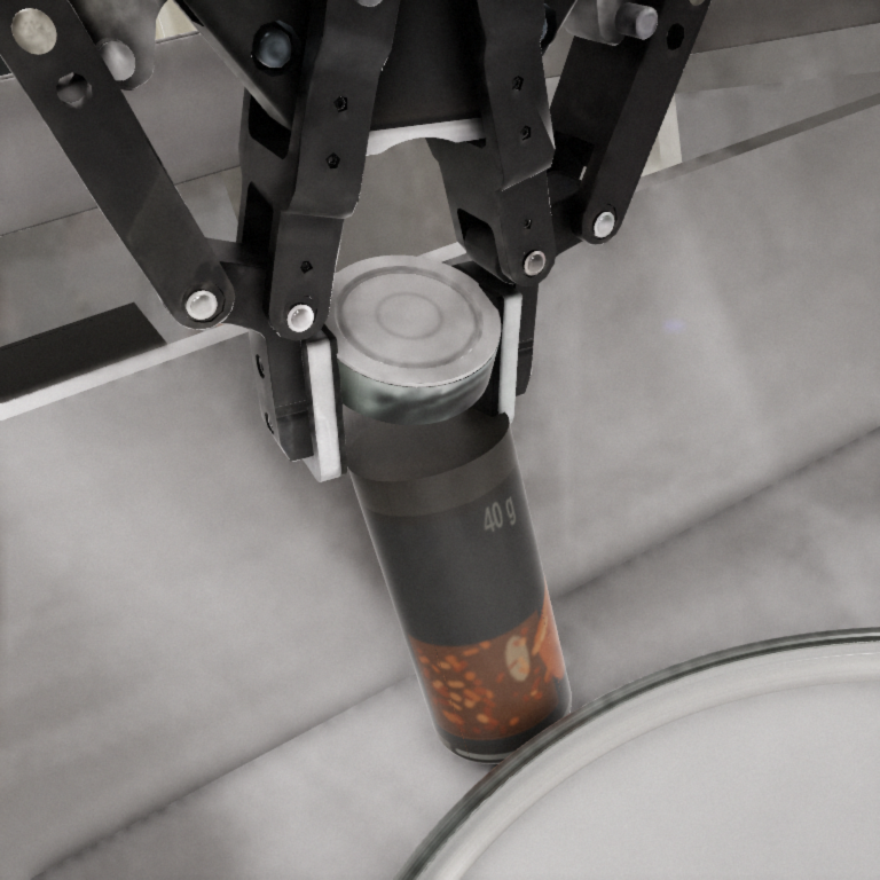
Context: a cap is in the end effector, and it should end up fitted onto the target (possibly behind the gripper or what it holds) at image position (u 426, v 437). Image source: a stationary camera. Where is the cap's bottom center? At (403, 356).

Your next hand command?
Tilt the cap's tail end 16° left and 29° to the far side, pivoting on its bottom. Then slide it straight on.
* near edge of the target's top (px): (436, 474)
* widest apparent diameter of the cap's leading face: 177 px
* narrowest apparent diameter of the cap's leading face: 126 px
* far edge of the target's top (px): (417, 407)
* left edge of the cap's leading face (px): (314, 363)
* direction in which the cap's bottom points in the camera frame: [-0.13, 0.62, 0.77]
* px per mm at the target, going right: 4.2
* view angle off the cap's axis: 45°
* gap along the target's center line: 21 mm
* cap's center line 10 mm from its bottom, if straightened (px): (392, 315)
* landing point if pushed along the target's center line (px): (426, 438)
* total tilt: 33°
